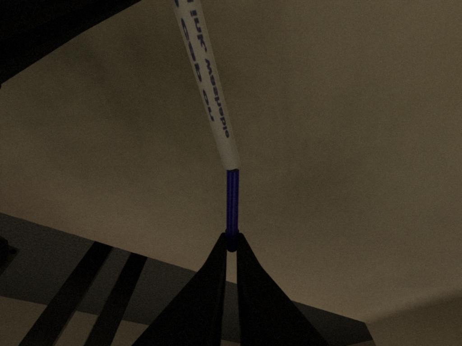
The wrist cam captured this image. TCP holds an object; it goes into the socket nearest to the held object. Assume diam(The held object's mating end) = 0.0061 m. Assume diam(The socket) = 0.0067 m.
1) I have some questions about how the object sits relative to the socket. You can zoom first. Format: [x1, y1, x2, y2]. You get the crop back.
[180, 140, 280, 240]
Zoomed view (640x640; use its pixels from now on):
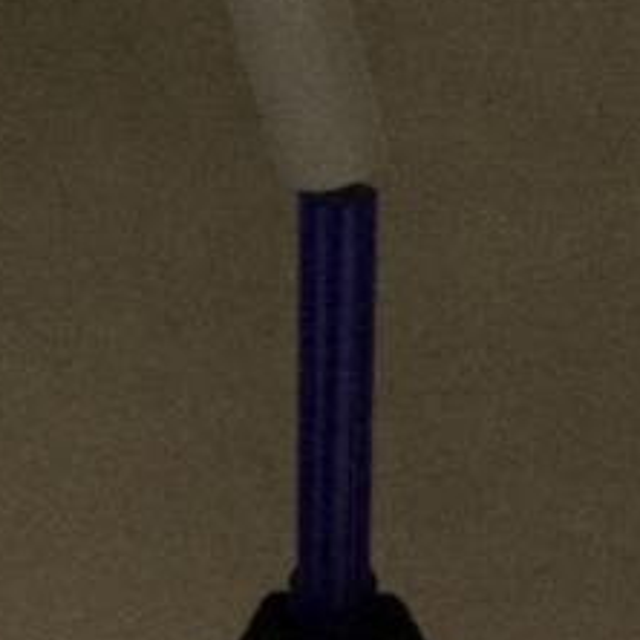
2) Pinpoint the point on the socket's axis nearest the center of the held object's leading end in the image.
(339, 181)
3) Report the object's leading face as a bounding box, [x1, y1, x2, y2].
[297, 179, 377, 208]
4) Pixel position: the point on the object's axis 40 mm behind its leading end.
(332, 614)
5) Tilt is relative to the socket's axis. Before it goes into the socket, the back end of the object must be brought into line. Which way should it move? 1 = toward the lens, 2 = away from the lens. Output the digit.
2
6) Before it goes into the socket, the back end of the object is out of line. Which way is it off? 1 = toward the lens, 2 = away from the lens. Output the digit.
1
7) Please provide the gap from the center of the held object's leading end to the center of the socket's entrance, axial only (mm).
2.0 mm
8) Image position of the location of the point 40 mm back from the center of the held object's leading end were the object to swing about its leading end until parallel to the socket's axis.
(436, 537)
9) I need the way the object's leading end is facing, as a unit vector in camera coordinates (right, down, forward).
[0.01, -0.93, -0.38]
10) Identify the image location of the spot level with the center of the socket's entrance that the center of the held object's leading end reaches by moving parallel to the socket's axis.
(331, 171)
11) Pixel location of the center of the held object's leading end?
(337, 193)
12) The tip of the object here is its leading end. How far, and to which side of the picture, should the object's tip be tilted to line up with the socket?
15.4° to the left
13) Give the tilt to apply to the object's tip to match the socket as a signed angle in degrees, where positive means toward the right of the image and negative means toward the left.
-15.4°
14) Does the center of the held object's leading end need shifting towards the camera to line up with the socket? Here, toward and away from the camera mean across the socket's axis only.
no
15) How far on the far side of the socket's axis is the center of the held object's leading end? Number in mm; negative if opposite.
-1.5
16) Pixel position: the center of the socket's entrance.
(333, 159)
